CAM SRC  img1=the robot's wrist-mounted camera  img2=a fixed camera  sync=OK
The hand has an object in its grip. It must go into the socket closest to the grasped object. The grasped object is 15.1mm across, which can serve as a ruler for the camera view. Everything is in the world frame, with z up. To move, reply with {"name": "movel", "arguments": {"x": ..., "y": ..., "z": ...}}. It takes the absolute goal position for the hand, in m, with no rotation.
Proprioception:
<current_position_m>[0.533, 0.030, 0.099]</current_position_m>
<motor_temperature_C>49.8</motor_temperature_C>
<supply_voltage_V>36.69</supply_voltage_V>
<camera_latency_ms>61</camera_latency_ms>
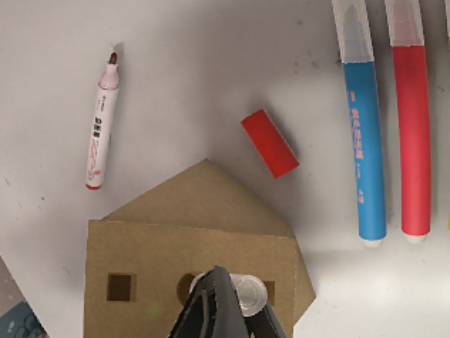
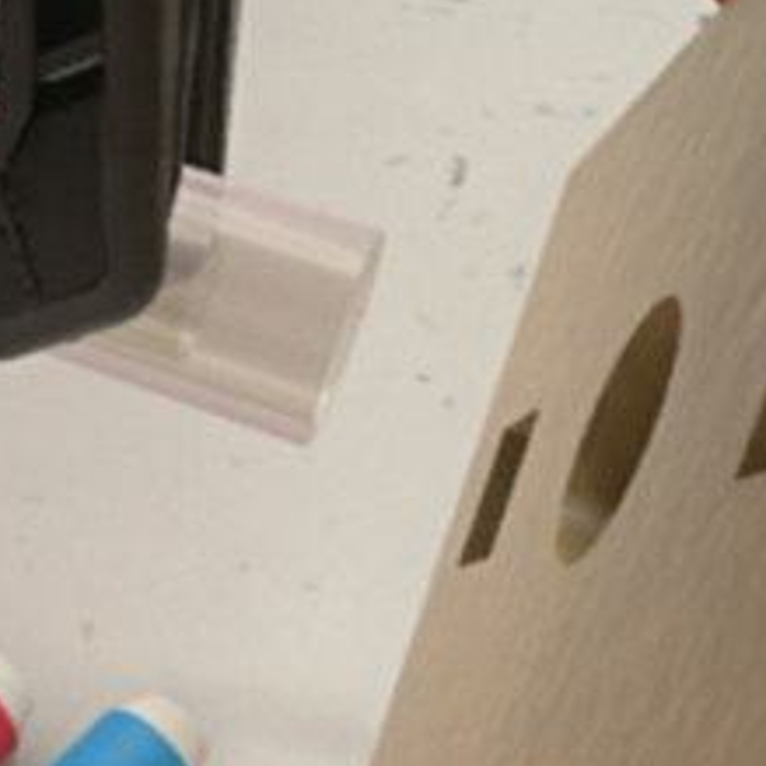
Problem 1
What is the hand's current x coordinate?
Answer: 0.533
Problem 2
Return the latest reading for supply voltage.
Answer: 36.69 V
